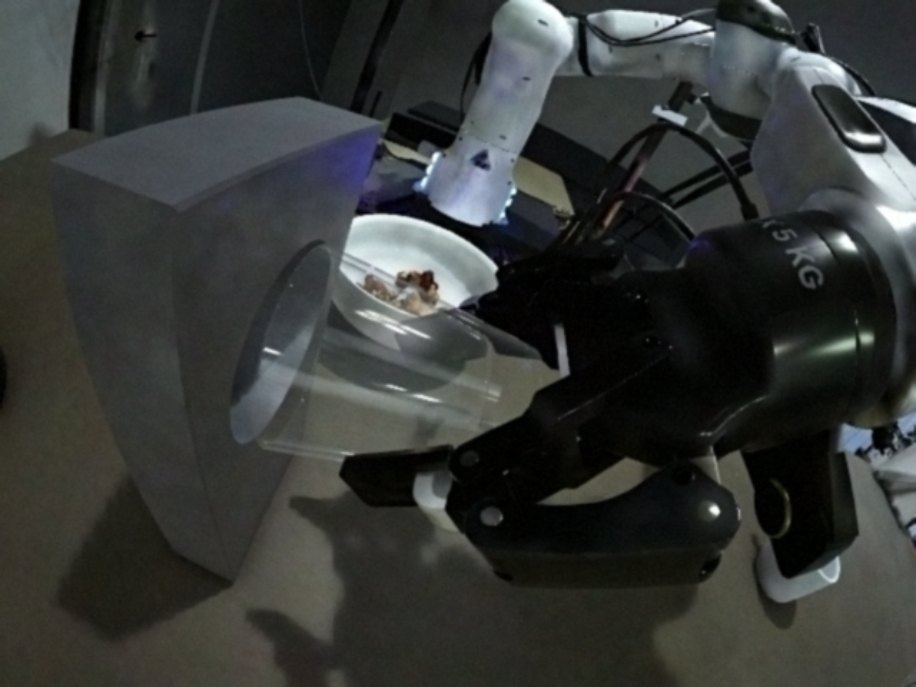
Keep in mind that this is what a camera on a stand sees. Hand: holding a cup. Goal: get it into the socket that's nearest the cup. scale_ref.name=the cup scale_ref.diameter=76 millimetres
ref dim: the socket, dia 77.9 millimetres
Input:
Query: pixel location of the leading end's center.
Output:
[297, 347]

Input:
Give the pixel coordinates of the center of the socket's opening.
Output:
[284, 343]

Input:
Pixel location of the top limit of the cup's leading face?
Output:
[331, 249]

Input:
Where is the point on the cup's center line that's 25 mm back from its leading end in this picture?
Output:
[362, 367]

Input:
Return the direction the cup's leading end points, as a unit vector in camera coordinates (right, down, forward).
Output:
[-0.95, -0.29, -0.12]

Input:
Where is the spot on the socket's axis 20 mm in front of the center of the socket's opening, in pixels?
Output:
[334, 364]

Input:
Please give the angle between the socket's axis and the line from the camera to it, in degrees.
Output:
74

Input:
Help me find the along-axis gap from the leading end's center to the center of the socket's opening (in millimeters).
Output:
4.8

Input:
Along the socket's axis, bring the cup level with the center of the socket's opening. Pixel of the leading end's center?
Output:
[285, 342]

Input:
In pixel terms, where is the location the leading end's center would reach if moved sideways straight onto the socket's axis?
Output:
[296, 348]

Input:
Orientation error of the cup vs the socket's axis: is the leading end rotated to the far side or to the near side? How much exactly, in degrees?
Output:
1° to the far side

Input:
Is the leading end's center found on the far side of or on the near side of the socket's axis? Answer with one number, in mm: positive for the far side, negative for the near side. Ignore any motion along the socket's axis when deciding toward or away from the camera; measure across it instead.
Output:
+0.6

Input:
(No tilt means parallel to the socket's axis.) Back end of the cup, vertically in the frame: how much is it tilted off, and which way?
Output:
5°, up

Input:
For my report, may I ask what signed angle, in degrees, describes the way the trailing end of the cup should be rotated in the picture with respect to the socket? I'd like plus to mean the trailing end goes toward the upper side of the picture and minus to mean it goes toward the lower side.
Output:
-5°
